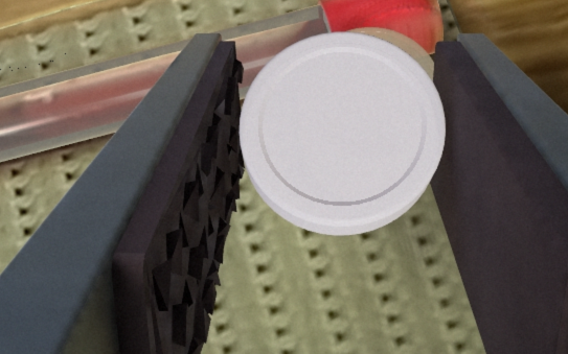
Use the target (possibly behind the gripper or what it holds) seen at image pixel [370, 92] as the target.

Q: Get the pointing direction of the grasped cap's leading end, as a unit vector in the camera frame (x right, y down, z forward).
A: [0.02, 0.29, 0.96]
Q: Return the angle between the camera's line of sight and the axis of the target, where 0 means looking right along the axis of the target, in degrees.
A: 20°
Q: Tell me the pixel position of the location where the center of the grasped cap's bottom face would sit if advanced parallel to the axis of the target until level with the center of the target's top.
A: (335, 170)
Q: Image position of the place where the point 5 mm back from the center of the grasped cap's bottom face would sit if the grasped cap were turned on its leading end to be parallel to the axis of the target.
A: (342, 127)
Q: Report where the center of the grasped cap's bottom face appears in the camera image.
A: (340, 138)
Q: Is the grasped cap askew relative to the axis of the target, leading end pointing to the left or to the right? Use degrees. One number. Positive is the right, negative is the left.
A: 2
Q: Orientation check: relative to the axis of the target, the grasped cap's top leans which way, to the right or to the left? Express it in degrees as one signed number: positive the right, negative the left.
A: -2
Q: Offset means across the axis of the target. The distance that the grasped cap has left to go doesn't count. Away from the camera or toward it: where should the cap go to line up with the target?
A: Away from it
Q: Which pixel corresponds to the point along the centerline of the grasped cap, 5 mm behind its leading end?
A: (341, 125)
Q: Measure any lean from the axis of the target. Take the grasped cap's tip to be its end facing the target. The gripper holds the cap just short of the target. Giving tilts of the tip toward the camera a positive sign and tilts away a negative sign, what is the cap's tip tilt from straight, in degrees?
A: +2°
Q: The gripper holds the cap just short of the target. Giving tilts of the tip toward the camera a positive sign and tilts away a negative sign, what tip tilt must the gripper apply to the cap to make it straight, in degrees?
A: -2°
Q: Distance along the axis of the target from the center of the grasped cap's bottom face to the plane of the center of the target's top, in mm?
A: 16.8 mm
